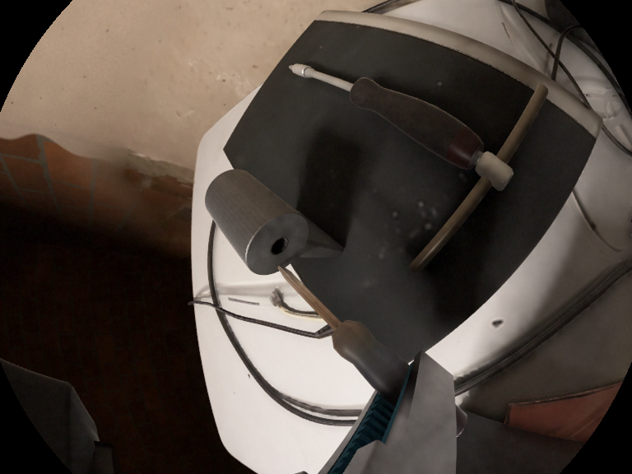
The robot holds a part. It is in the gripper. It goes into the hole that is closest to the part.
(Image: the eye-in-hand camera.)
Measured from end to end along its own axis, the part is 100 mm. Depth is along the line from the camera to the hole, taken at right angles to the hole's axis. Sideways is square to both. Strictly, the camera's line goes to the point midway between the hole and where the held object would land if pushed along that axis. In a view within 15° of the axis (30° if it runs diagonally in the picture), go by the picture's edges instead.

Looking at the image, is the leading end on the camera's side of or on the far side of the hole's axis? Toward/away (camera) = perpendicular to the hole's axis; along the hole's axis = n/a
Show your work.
Leading end at (278, 265), hole at (279, 246)
Gap along the axis ≈ 0.1 mm
Pushed straight in, it lands at (278, 265)
Its miss has a component of 13.3 px away from the camera
Scale that way ≈ 1.42 px/mm
Offset = 13.3 / 1.42 = 9.4 mm
So: Far side
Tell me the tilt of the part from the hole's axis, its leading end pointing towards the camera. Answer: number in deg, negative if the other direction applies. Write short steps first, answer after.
If it were straight, the part would be seen about 56° from end-on
It's seen about 62° from end-on
Its back end leans 62 - 56 = 6° away from the camera, so its leading end points towards the camera
So: 6
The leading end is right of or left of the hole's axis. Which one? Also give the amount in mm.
5.7 mm left
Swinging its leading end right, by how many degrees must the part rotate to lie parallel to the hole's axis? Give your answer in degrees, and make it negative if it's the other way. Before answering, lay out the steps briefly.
Leading end at (278, 265)
50 mm back along its center line: (366, 352)
If it were straight, that would be at (365, 353)
The difference has a component of 1.4 px right
At about 2.84 px/mm, that's 1.4 / 2.84 = 0.5 mm
Its back end leans asin(0.5 / 50) = 1° that way, so its leading end points left
So: 1
